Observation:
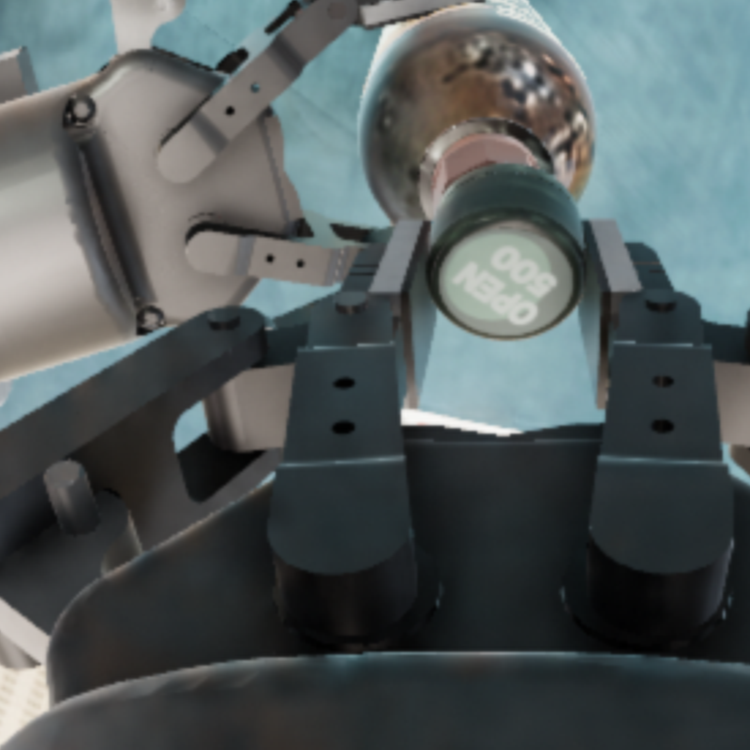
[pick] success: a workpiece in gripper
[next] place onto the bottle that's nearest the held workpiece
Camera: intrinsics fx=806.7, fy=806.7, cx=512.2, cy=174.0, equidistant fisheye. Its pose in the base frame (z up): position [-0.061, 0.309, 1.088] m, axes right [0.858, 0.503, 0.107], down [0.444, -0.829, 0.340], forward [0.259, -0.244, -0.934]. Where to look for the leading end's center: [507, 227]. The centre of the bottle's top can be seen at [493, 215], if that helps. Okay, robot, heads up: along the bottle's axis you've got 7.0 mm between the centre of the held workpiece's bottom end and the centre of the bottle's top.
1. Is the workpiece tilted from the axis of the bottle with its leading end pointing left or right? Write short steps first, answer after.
Leading end at [507, 227]
10 mm back along its center line: [507, 256]
If it were straight, that would be at [512, 248]
The difference has a component of 7.0 px left
At about 5.29 px/mm, that's 7.0 / 5.29 = 1.3 mm
Its back end leans asin(1.3 / 10) = 7° that way, so its leading end points right
Answer: Right
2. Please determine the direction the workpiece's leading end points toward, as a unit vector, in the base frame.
[0.01, 0.18, -0.98]
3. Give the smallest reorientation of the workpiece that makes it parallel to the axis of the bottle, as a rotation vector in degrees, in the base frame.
[-11, 1, 0]
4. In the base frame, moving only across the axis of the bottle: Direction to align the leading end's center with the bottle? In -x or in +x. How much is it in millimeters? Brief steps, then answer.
Move right ≈ -2.2 mm, along [0.74, 0.67, 0.00]
Move away from the camera ≈ -0.3 mm, along [0.67, -0.74, 0.00]
x: -2.2 × 0.74 + -0.3 × 0.67 = -1.8 mm
Answer: -x, 1.8 mm
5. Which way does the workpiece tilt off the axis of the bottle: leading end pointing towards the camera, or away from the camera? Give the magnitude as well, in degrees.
Towards, 7°
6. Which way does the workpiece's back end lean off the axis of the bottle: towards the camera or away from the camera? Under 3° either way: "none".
Away
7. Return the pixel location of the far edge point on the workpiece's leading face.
[521, 286]
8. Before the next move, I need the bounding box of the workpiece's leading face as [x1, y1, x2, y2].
[433, 162, 580, 286]
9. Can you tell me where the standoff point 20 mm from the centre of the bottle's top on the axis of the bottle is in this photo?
[502, 257]
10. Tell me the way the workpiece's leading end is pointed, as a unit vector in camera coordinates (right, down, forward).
[0.00, -0.48, 0.88]
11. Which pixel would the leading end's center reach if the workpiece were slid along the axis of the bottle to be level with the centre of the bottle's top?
[503, 214]
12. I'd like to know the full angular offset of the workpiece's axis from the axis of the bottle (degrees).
11°
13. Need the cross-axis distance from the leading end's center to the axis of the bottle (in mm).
2.2 mm
